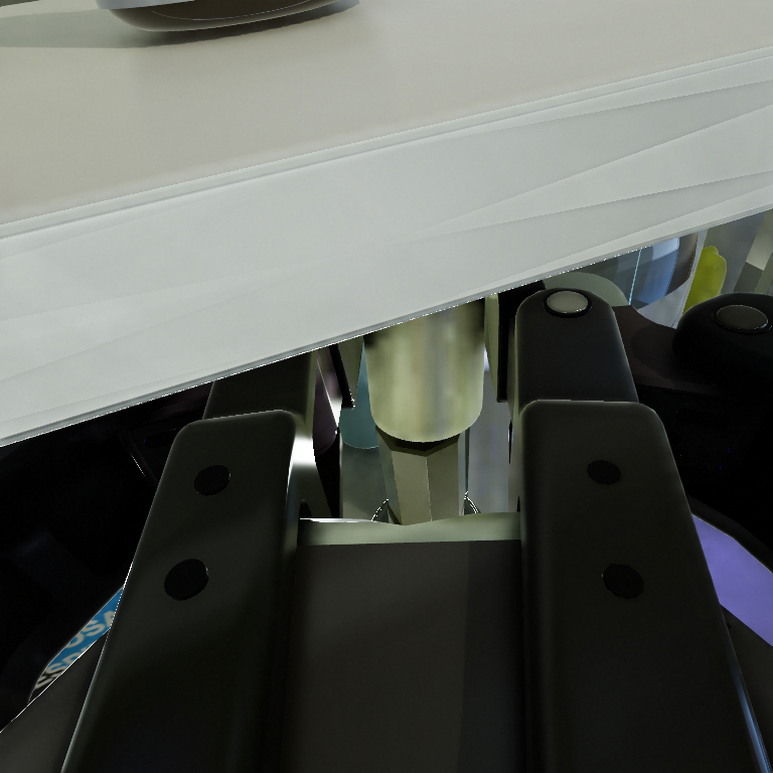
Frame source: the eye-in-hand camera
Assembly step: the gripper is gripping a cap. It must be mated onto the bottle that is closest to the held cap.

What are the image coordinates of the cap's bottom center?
[426, 408]
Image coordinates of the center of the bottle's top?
[419, 422]
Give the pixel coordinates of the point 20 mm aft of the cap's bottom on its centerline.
[421, 329]
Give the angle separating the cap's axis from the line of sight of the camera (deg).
53°
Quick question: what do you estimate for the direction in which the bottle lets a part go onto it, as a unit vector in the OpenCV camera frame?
[0.11, 0.73, 0.67]
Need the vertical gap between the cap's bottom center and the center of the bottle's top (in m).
0.004 m
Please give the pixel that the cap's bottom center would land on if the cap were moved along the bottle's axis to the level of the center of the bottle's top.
[427, 421]
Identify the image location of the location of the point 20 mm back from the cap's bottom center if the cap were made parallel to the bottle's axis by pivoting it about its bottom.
[421, 337]
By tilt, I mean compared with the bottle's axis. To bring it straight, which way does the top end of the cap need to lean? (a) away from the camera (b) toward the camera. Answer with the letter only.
b
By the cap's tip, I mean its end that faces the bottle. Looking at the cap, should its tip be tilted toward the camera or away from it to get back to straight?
away
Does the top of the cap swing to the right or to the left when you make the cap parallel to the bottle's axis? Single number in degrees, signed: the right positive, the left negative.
-1
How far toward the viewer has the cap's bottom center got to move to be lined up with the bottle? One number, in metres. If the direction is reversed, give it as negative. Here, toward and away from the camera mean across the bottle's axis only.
0.000
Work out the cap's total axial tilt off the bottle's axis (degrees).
9°
